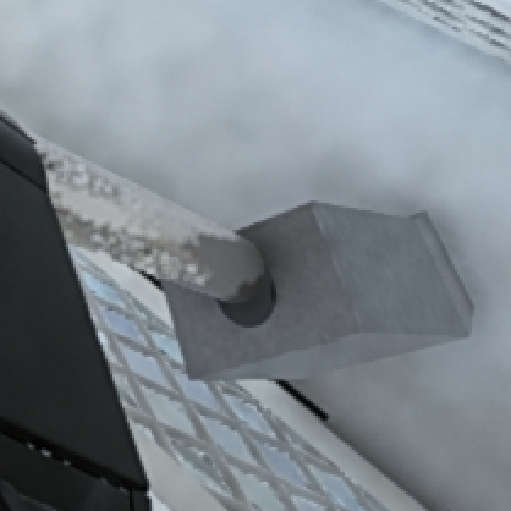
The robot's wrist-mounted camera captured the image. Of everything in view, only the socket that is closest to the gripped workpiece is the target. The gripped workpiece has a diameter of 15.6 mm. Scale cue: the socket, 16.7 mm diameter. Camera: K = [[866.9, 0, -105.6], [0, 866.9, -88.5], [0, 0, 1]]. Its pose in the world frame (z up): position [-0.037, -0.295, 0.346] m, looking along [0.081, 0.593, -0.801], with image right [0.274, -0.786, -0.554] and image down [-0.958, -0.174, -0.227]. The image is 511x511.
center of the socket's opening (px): (243, 289)
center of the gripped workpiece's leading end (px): (231, 267)
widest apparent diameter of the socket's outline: 77 px
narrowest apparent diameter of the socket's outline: 60 px
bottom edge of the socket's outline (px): (246, 327)
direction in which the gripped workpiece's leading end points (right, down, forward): [0.65, 0.43, 0.63]
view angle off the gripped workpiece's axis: 23.2 degrees
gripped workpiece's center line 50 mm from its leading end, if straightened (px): (89, 253)
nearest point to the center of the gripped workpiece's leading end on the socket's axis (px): (236, 288)
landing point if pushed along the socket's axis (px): (238, 268)

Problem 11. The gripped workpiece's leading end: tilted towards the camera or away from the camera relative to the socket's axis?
away

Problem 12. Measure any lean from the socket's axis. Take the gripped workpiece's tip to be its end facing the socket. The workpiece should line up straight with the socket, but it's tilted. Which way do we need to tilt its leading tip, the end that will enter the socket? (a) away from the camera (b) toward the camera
b

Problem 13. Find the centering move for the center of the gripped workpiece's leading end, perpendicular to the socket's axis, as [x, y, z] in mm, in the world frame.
[-3.9, -2.4, 0.9]

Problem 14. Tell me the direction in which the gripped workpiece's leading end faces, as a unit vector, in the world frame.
[-0.18, -0.21, -0.96]

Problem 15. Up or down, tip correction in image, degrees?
Up 7.0°

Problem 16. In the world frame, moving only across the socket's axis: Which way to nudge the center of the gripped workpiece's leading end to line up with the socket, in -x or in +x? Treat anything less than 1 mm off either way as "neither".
-x

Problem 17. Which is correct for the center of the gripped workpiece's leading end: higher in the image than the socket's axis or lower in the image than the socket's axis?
higher

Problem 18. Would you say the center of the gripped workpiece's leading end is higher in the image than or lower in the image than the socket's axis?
higher
